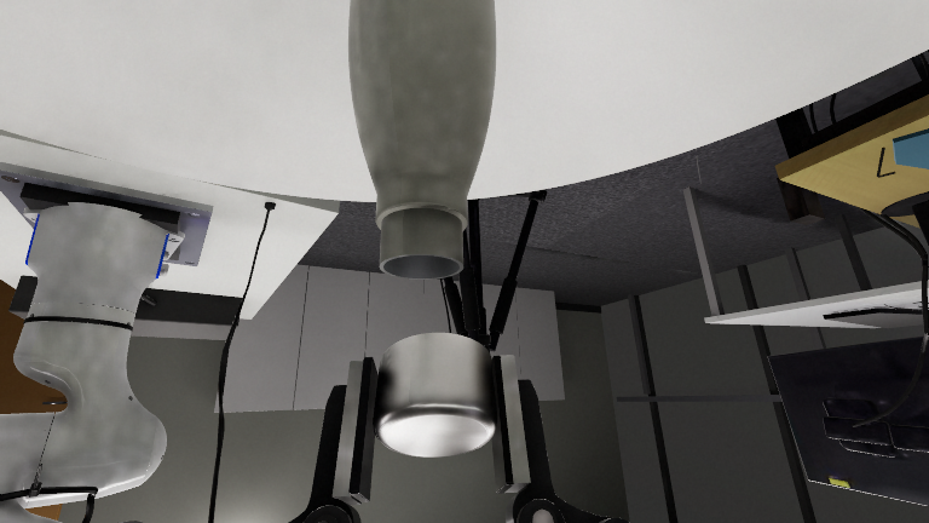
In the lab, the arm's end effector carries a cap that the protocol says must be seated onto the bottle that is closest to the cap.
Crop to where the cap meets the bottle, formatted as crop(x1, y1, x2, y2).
crop(290, 210, 570, 490)
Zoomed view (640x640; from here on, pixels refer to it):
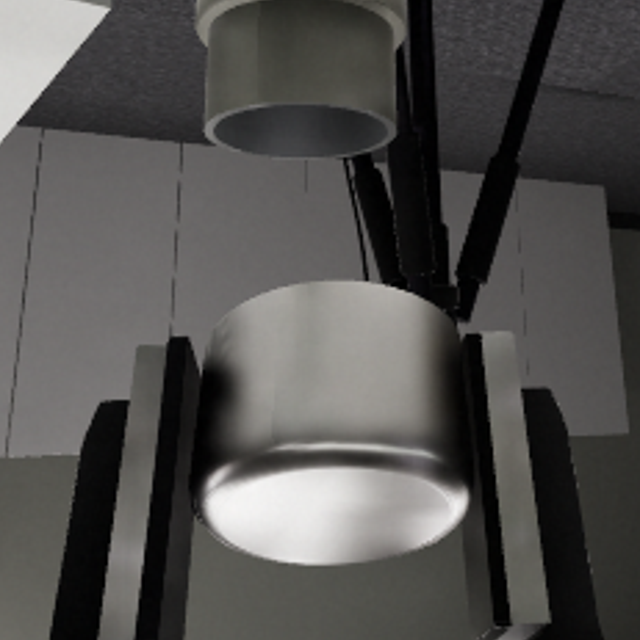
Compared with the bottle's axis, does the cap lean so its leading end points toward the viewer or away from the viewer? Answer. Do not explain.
away
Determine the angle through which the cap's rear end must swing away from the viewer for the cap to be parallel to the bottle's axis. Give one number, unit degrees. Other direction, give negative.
+28
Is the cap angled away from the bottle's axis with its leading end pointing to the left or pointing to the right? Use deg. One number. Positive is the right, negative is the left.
0
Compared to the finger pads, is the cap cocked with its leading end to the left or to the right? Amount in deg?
0°
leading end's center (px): (335, 348)
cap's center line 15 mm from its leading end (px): (335, 440)
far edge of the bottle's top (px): (302, 160)
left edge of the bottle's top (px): (203, 133)
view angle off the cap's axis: 58°
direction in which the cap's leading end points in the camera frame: [-0.05, -0.69, 0.72]
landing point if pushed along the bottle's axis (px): (335, 133)
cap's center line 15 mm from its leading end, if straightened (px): (335, 451)
